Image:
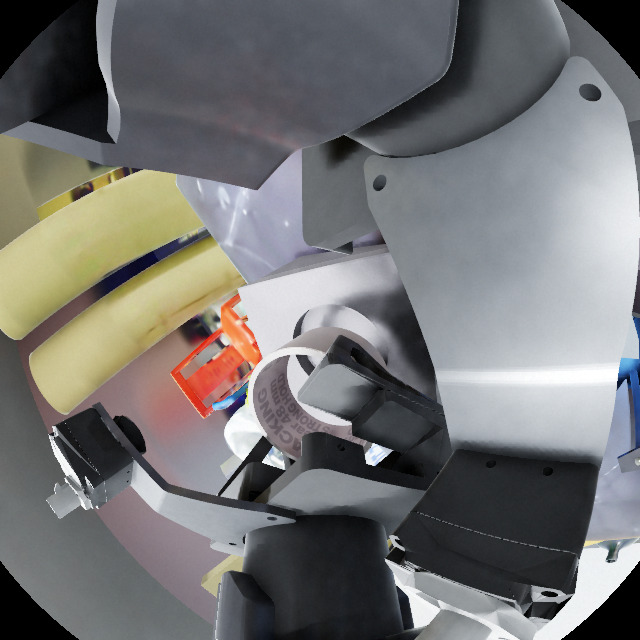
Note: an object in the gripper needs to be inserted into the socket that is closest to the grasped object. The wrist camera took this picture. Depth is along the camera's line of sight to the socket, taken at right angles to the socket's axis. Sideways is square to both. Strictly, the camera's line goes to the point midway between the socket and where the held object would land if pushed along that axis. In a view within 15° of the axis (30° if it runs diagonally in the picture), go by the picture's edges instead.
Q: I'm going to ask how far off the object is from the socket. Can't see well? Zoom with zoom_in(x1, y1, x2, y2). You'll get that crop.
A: zoom_in(230, 280, 430, 480)
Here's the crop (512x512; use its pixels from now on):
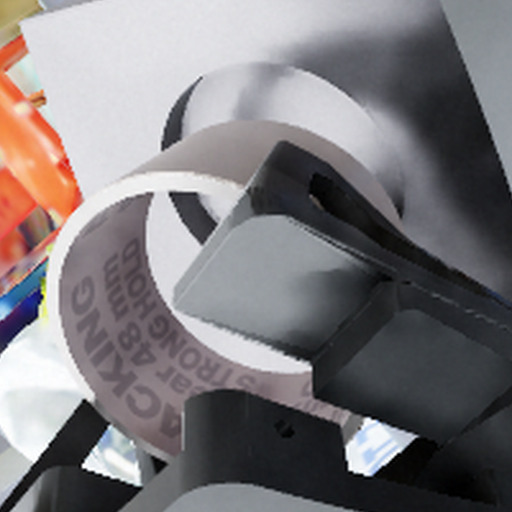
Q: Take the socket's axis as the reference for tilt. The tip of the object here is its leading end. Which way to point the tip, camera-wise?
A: Toward the camera.
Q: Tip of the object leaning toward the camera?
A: No
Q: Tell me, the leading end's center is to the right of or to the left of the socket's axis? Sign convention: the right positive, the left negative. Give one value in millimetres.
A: +11
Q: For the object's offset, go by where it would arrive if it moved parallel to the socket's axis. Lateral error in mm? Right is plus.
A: 11 mm
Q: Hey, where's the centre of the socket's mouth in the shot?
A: [274, 187]
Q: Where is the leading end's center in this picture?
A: [264, 261]
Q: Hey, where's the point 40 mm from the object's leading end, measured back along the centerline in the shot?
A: [210, 329]
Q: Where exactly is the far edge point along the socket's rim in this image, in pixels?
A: [219, 262]
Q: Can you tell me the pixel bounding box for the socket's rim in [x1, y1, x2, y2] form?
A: [161, 62, 403, 293]
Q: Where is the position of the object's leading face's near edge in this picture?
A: [350, 152]
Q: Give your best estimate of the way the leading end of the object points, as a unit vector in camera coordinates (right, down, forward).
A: [0.36, -0.21, 0.91]
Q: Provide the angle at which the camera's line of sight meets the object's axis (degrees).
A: 31°
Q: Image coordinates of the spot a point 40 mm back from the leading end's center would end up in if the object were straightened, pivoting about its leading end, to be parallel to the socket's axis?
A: [199, 349]
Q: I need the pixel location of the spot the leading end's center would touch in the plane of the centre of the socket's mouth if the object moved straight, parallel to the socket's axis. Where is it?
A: [303, 207]
